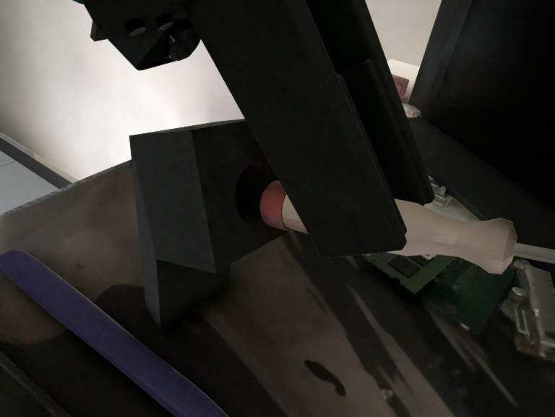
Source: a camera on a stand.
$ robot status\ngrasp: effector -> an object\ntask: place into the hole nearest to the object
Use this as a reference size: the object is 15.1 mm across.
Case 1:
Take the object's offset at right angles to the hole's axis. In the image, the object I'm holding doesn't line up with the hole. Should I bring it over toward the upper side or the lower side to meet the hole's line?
upper

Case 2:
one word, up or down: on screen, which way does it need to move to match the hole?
up

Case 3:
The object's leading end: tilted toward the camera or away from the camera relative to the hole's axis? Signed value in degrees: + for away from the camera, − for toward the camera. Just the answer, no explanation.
-4

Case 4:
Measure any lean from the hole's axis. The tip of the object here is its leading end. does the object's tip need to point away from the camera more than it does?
yes

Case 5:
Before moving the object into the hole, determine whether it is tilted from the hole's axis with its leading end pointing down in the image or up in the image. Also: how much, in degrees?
Up, 5°

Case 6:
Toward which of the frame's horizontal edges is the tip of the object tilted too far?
Toward the top edge

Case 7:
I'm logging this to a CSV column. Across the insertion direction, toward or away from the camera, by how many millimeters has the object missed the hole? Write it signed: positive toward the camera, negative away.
-6.3

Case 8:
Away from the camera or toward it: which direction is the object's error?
Away from the camera.
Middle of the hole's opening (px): [256, 195]
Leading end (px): [270, 202]
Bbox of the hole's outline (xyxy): [234, 163, 276, 226]
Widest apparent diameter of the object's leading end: 46 px
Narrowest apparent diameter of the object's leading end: 26 px
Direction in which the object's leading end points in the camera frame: [-0.82, -0.16, 0.55]
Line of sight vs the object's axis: 56°
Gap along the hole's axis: 0.7 mm
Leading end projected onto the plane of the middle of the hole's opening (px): [269, 202]
